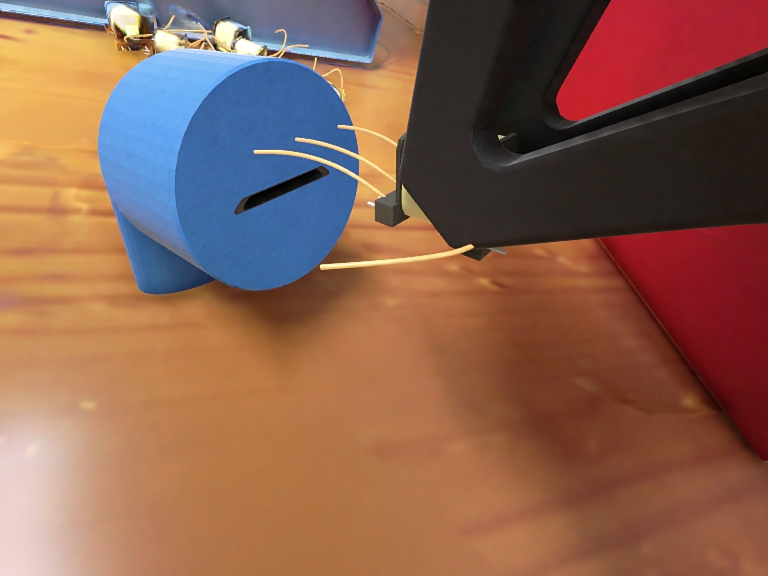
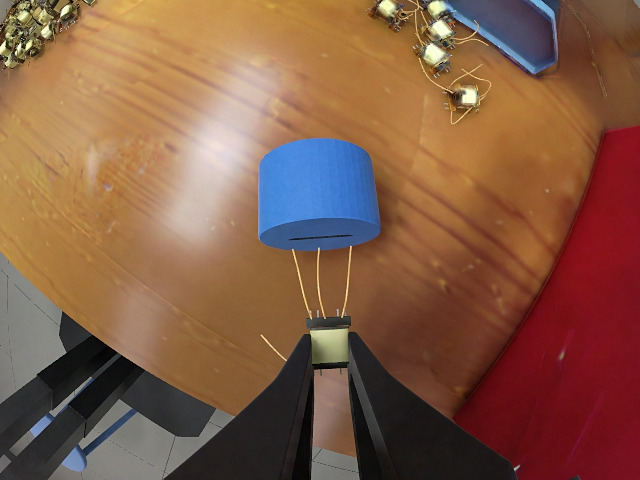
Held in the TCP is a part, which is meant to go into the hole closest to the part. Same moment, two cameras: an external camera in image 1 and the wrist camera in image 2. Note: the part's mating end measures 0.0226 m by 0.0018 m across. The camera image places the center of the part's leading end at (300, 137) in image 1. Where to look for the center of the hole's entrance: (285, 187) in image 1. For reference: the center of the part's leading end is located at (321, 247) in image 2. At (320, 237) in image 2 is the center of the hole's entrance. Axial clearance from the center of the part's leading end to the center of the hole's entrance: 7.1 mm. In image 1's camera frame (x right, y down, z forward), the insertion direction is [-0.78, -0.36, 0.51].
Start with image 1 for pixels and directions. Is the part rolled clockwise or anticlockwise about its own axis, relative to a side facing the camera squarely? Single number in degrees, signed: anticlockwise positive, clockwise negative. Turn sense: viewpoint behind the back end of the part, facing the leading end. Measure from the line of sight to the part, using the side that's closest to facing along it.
24
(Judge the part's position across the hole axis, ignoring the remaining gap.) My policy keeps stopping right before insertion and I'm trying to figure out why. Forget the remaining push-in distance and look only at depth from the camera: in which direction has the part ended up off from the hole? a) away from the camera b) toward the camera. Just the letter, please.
b
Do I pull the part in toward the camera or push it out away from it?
Push it out away from the camera, 5.6 mm.
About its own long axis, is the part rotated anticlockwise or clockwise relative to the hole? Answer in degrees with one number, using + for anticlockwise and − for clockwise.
-1
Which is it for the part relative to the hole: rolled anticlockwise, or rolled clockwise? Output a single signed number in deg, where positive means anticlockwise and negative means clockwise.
-1
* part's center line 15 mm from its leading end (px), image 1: (354, 152)
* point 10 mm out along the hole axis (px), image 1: (315, 198)
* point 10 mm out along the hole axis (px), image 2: (321, 260)
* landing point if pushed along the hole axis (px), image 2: (320, 229)
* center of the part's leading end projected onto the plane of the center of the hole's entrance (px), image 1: (277, 131)
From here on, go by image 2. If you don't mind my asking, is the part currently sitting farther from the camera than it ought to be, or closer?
closer
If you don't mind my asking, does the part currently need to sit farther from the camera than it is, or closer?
farther
